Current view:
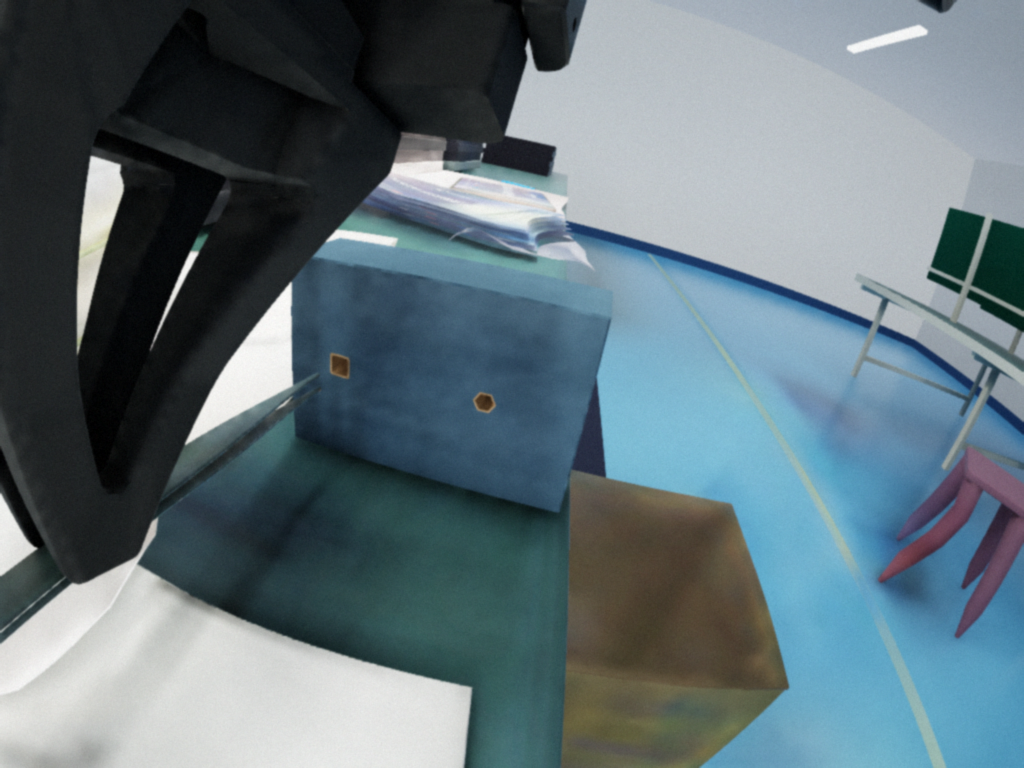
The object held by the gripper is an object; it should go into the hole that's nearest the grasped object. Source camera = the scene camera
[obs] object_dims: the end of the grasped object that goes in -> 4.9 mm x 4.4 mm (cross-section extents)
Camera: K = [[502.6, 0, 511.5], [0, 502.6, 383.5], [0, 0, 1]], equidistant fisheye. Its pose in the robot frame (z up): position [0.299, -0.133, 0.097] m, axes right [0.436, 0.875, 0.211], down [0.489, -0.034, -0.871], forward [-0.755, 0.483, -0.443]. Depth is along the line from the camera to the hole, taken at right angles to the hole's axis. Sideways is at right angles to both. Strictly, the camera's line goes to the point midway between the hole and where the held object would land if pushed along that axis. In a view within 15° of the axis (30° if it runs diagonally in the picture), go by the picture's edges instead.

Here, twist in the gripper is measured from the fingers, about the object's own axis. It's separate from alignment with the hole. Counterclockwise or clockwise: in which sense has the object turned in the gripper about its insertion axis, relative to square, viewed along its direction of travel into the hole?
Counterclockwise

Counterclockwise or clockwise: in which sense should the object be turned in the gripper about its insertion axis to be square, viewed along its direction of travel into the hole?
Clockwise

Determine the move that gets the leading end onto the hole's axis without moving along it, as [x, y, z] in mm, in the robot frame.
[0.3, 0.3, 0.2]

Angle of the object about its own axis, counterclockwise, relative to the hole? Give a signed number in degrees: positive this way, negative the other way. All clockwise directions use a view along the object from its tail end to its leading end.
9

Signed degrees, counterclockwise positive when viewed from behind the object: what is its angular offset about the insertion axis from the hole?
+9

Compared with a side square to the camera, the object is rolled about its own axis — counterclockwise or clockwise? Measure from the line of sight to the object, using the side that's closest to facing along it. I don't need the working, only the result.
Clockwise

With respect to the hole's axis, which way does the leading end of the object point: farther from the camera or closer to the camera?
Farther

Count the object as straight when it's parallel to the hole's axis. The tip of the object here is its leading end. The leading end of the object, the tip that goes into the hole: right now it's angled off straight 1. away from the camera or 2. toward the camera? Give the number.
1

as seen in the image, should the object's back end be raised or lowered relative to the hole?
it should be lowered.

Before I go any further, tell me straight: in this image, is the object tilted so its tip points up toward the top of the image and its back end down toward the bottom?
No

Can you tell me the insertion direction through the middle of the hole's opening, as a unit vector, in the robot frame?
[-0.78, 0.62, 0.00]
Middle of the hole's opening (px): (339, 365)
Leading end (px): (319, 381)
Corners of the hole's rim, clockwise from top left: (332, 354), (347, 358), (347, 376), (331, 372)
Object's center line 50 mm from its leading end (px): (191, 464)
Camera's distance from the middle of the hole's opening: 14.6 cm
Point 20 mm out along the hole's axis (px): (302, 395)

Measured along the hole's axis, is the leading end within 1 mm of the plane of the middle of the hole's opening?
No
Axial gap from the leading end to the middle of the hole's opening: 11 mm
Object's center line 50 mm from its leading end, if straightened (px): (195, 484)
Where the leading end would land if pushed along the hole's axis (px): (338, 366)
